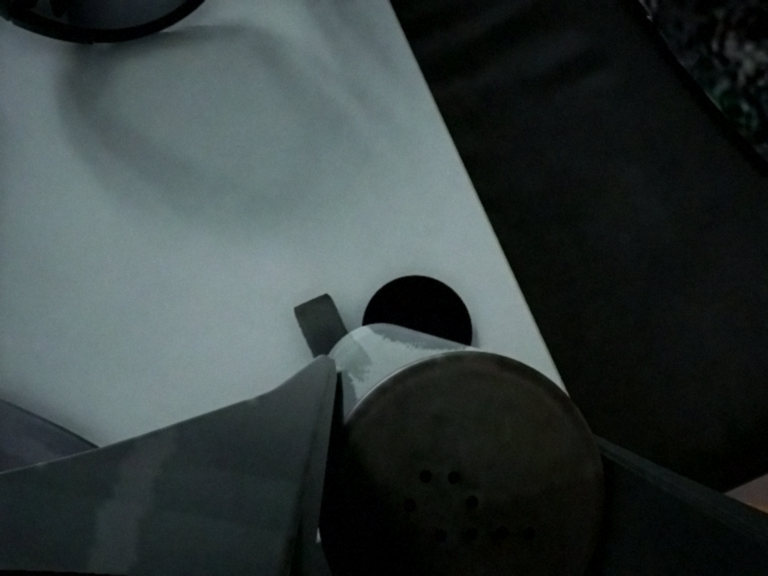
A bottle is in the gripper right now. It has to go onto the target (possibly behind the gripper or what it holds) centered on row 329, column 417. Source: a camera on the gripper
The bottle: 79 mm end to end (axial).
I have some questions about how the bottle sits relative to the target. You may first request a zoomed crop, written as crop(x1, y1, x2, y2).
crop(170, 116, 630, 576)
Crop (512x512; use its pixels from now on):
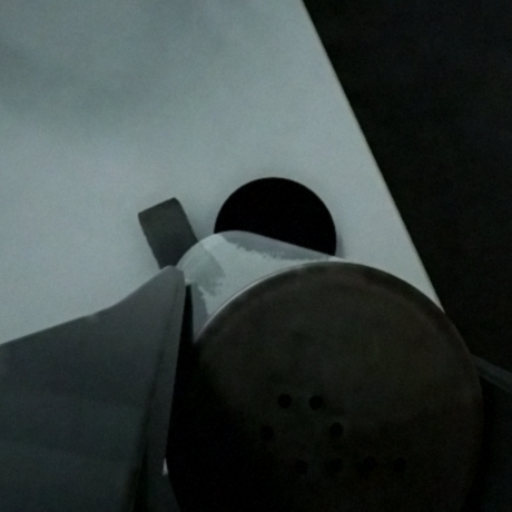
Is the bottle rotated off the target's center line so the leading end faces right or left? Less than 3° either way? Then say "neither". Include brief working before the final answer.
Leading end at (235, 298)
50 mm back along its center line: (275, 352)
If it were straight, that would be at (267, 279)
The difference has a component of 8.3 px right
At about 6.64 px/mm, that's 8.3 / 6.64 = 1.3 mm
Its tail end leans asin(1.3 / 50) = 1° that way, so its leading end points left
Answer: neither
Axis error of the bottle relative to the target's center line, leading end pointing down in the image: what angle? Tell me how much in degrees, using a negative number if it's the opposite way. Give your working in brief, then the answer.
Leading end at (235, 298)
50 mm back along its center line: (275, 352)
If it were straight, that would be at (267, 279)
The difference has a component of 73.2 px down in the image
At about 6.88 px/mm, that's 73.2 / 6.88 = 10.6 mm
Its tail end leans asin(10.6 / 50) = 12° that way, so its leading end points up in the image
Answer: -12
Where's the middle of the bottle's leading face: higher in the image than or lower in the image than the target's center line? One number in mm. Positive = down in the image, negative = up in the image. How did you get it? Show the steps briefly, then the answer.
Leading end at (235, 298), target at (275, 237)
Gap along the axis ≈ 9.4 mm
Pushed straight on, it lands at (231, 300)
Its miss has a component of 63.9 px down in the image
Scale that way ≈ 3.88 px/mm
Offset = 63.9 / 3.88 = 16.5 mm
Answer: 16.5
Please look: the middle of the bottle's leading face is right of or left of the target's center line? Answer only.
left
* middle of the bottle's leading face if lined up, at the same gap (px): (282, 230)
